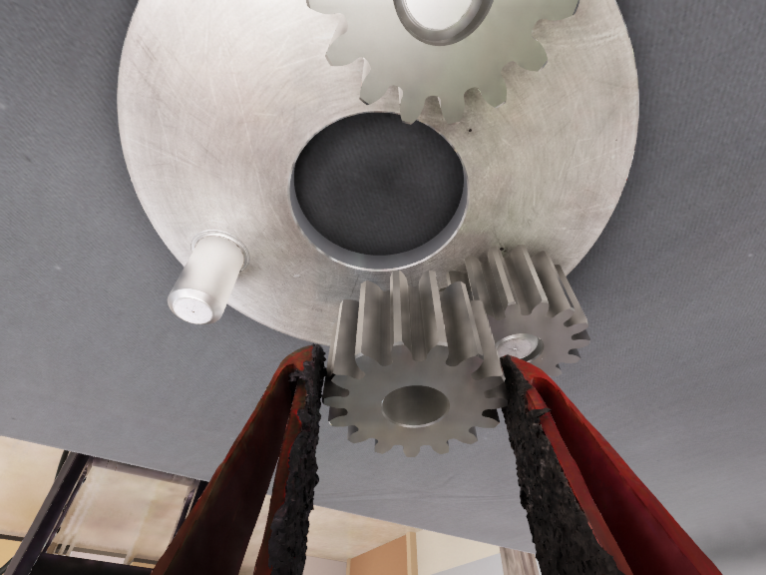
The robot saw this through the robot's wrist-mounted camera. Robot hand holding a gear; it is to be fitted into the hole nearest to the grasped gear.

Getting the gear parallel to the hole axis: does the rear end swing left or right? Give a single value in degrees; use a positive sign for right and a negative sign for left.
0
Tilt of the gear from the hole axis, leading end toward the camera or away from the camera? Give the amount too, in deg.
away, 6°
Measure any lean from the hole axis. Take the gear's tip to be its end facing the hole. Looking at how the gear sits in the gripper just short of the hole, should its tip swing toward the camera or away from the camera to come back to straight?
Its tip should swing 6° toward the camera.
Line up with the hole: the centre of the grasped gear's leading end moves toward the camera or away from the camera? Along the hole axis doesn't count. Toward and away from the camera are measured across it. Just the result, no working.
toward
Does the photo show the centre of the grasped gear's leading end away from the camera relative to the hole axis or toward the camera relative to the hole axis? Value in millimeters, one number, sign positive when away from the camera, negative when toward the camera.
24.2
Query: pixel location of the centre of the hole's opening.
(378,203)
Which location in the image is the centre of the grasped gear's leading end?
(410,331)
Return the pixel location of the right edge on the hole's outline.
(467,200)
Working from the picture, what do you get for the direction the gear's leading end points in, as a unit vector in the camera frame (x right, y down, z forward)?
[0.01, -0.61, 0.79]
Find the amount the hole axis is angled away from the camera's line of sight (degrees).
31°
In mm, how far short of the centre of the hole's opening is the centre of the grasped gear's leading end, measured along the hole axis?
27.5 mm
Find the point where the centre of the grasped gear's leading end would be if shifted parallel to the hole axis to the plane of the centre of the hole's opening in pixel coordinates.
(406,266)
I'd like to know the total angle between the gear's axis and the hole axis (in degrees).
6°
